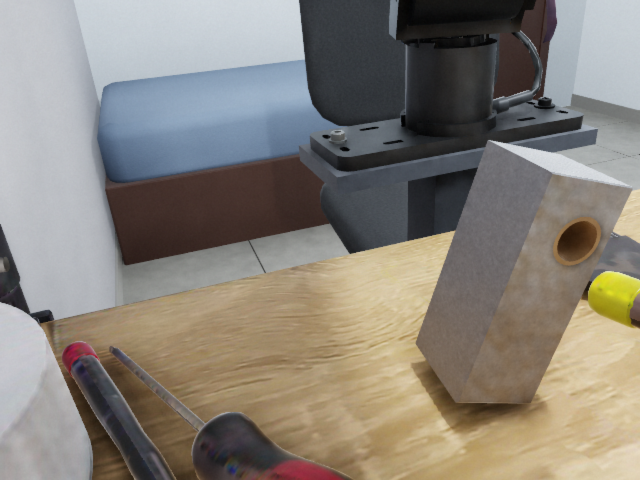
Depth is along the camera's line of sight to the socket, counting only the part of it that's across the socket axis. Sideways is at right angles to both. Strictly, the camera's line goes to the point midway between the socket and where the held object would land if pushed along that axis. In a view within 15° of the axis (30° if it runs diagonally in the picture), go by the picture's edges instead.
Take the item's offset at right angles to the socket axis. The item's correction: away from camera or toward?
Away from the camera.

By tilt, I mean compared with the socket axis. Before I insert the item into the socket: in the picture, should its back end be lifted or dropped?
Dropped

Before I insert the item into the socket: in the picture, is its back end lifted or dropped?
Lifted

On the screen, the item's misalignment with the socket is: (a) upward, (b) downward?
(b) downward

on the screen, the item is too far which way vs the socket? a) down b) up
a

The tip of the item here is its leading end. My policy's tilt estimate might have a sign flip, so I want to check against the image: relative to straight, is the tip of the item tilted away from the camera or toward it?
The tip is tilted toward the camera.
